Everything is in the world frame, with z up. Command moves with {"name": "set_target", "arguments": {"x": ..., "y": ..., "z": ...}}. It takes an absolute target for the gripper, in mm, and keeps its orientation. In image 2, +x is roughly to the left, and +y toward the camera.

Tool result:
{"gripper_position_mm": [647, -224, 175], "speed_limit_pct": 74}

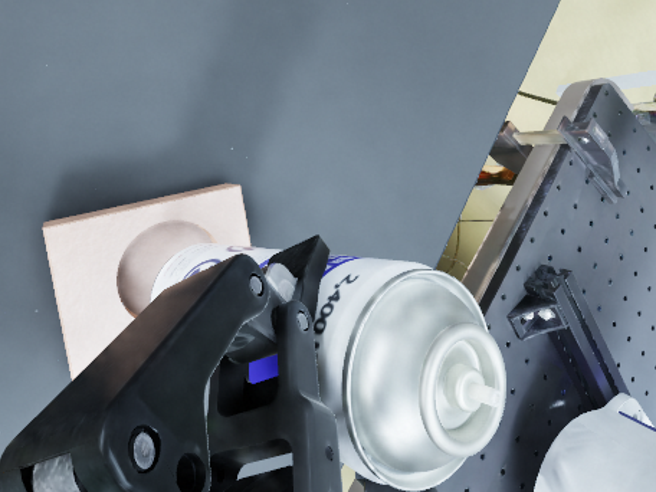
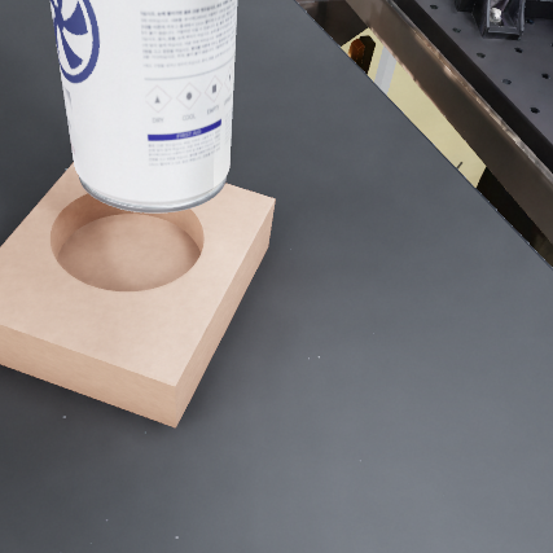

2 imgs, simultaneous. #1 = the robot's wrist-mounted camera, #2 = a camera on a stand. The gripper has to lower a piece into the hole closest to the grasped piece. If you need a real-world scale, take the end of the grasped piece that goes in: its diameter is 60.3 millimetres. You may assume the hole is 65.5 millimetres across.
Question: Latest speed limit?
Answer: 74%

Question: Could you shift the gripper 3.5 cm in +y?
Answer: {"name": "set_target", "arguments": {"x": 647, "y": -189, "z": 175}}

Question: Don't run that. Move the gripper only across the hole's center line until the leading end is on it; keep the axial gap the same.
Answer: {"name": "set_target", "arguments": {"x": 658, "y": -219, "z": 175}}
